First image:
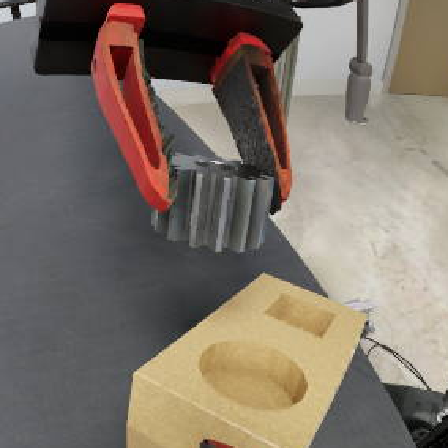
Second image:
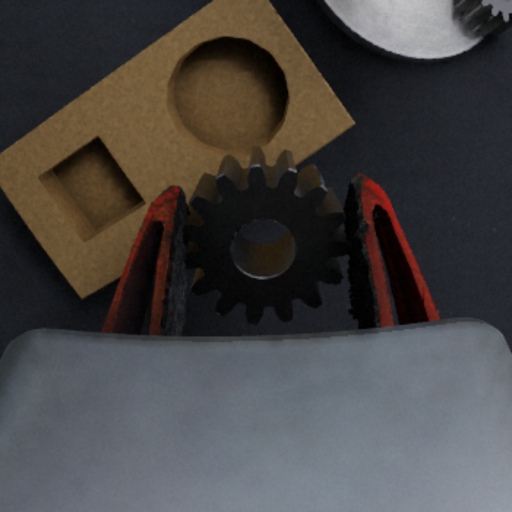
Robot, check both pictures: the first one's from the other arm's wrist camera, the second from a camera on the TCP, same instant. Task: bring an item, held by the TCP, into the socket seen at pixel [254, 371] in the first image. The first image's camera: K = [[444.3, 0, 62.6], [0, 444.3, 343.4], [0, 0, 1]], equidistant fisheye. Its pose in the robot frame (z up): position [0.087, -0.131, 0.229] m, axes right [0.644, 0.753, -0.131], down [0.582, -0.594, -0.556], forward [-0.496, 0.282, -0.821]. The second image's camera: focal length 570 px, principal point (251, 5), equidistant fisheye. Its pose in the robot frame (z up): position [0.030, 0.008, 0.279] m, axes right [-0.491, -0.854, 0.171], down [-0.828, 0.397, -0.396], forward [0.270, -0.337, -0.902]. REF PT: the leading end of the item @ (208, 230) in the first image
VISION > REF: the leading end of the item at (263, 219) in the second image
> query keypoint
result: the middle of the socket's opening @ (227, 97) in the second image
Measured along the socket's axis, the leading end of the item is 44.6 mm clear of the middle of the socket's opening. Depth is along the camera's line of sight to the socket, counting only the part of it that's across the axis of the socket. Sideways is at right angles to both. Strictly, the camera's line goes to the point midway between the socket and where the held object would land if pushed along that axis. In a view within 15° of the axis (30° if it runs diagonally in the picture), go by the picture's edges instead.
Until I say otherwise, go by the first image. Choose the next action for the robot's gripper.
Shift the item 0.0280 m right and 0.0170 m toward the camera. Then push it straight in.
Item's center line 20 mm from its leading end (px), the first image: (214, 178)
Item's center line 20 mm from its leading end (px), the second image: (263, 242)
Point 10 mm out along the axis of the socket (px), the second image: (225, 100)
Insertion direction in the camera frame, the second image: [0.03, 0.06, 1.00]
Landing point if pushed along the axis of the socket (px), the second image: (264, 180)
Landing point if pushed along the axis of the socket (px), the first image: (191, 332)
